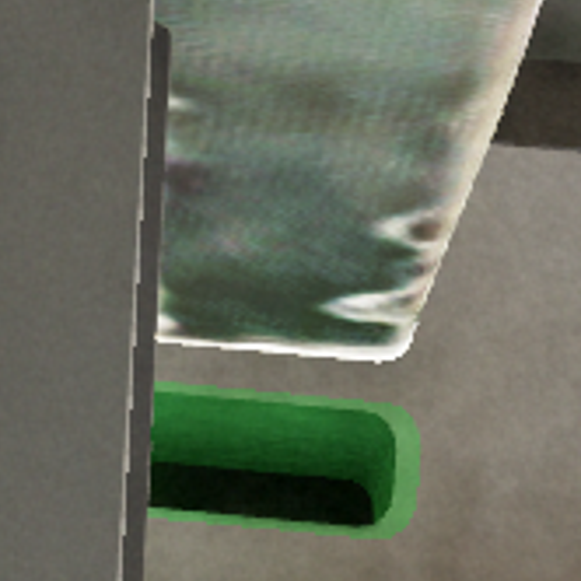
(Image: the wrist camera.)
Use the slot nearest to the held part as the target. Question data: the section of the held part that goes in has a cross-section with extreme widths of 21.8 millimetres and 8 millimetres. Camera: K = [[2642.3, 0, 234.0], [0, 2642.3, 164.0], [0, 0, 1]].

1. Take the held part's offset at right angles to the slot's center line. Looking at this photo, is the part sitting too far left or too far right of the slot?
It's sitting too far right.
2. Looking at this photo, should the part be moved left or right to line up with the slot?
It should be moved left.
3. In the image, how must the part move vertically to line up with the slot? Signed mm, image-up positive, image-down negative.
-6.9 mm
